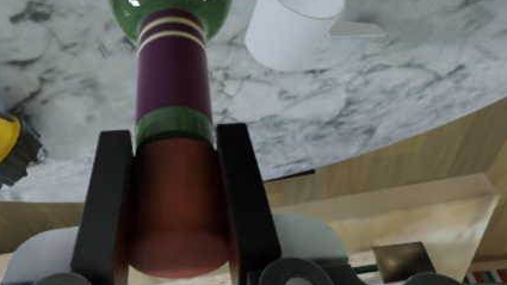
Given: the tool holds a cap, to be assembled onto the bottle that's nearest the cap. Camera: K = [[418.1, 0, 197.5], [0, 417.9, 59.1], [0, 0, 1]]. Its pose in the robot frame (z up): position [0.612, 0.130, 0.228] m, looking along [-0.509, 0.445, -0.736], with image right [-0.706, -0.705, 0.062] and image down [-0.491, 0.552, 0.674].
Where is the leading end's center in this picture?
(176, 169)
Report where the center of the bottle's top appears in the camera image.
(175, 155)
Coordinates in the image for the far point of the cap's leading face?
(177, 196)
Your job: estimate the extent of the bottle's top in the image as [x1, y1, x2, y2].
[135, 130, 214, 177]
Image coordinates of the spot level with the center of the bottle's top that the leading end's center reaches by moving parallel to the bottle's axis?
(176, 154)
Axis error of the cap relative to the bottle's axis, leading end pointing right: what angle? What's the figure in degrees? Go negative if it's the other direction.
0
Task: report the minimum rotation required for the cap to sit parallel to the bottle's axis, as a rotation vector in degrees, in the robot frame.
[-3, -2, 0]
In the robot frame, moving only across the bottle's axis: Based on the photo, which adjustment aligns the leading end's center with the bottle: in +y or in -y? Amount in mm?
+y, 0.4 mm
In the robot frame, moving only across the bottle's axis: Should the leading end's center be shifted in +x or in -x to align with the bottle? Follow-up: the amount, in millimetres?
+x, 0.1 mm
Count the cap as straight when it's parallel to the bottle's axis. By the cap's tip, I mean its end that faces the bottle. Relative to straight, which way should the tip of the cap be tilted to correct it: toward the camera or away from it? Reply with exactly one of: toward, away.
toward
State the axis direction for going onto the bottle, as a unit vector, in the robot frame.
[0.00, 0.00, -1.00]
